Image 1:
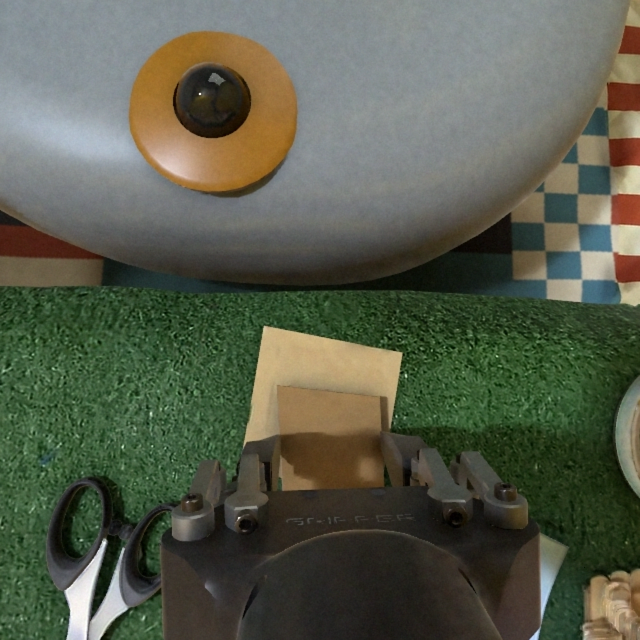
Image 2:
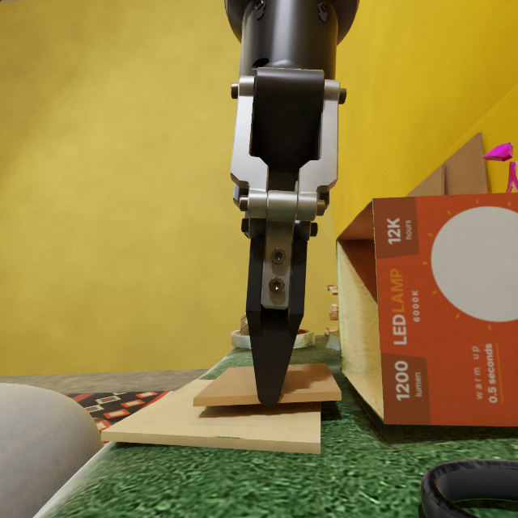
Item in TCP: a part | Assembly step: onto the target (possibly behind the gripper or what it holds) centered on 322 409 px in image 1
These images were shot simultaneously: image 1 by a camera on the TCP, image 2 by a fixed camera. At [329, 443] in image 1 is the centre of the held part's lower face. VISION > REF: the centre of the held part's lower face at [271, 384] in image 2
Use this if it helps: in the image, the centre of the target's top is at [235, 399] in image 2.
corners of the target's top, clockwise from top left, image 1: [263, 325], [403, 349], [382, 495], [237, 471]
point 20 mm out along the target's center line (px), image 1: [323, 413]
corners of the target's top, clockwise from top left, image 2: [101, 432], [192, 378], [322, 377], [320, 441]
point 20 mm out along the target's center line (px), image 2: [233, 352]
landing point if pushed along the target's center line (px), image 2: [272, 395]
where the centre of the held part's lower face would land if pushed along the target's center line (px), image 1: [329, 441]
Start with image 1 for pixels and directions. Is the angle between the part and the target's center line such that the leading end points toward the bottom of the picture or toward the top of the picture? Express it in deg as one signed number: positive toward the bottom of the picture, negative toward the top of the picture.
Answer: -1
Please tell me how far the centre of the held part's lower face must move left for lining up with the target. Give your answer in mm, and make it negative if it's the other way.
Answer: +4
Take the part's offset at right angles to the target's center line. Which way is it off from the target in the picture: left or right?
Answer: Right
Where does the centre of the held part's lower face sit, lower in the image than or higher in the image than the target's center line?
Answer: lower
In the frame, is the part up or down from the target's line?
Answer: It's down from the line in the frame.
